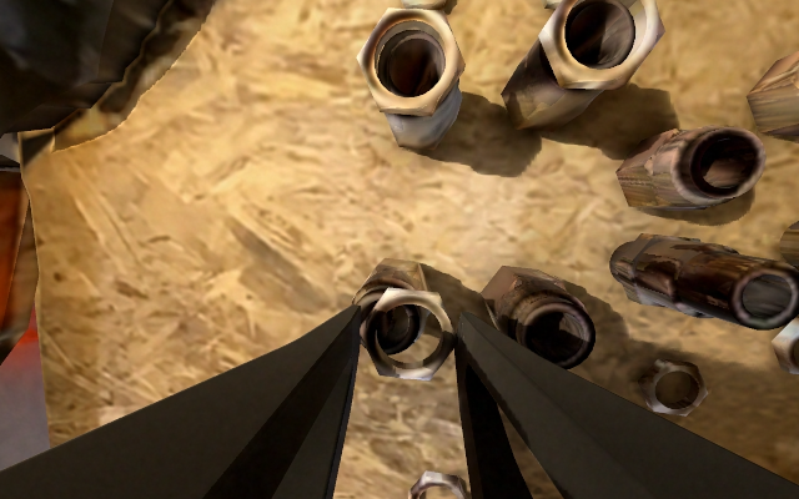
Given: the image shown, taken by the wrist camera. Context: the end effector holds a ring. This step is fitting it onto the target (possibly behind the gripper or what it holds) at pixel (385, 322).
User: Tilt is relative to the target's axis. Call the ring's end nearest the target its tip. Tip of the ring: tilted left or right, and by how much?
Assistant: Left by 5°
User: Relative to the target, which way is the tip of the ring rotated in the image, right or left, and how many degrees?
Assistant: Left, 5 degrees
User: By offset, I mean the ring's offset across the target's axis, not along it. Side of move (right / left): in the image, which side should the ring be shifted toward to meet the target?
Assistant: Left
